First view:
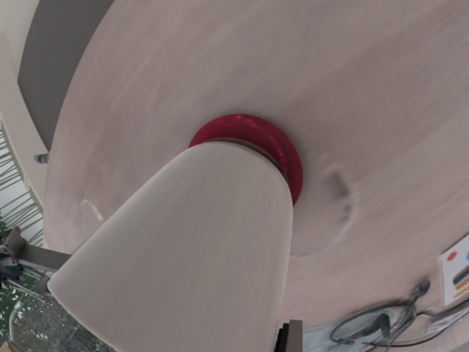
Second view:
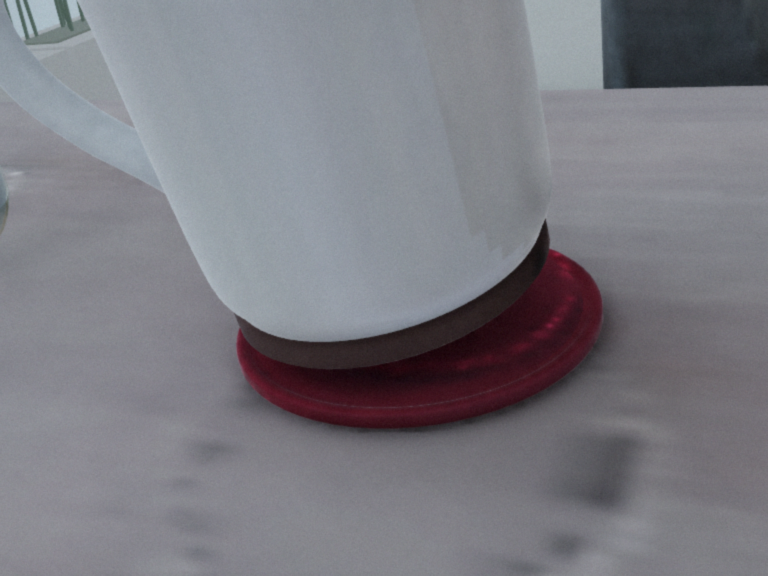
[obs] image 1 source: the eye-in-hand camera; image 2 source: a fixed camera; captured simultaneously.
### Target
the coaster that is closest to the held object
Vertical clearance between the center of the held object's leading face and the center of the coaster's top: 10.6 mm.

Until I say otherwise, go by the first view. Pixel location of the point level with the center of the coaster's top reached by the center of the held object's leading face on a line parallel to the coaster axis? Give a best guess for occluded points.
(237,182)
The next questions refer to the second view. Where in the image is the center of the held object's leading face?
(391,272)
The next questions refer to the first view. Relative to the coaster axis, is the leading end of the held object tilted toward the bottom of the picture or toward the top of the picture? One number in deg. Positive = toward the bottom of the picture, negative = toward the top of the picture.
-8.7
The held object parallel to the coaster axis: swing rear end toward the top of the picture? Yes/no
yes
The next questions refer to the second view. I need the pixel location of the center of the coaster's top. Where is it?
(416,308)
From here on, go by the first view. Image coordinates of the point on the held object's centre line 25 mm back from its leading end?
(220,214)
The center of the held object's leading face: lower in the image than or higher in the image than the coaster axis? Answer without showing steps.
lower
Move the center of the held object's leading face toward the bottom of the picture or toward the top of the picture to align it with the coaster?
up
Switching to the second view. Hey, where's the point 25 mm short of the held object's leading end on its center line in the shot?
(361,178)
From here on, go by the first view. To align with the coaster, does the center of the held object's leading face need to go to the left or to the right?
right
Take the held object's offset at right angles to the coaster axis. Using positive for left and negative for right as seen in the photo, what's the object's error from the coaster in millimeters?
+1.7 mm
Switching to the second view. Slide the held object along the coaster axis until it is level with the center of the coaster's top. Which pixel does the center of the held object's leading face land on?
(397,311)
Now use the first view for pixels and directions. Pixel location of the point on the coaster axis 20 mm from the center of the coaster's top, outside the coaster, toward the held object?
(231,190)
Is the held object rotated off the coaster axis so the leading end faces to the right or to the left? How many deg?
0.3° right
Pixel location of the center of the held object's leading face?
(233,189)
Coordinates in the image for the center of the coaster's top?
(239,177)
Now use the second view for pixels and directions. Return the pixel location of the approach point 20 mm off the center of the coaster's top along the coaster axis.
(405,232)
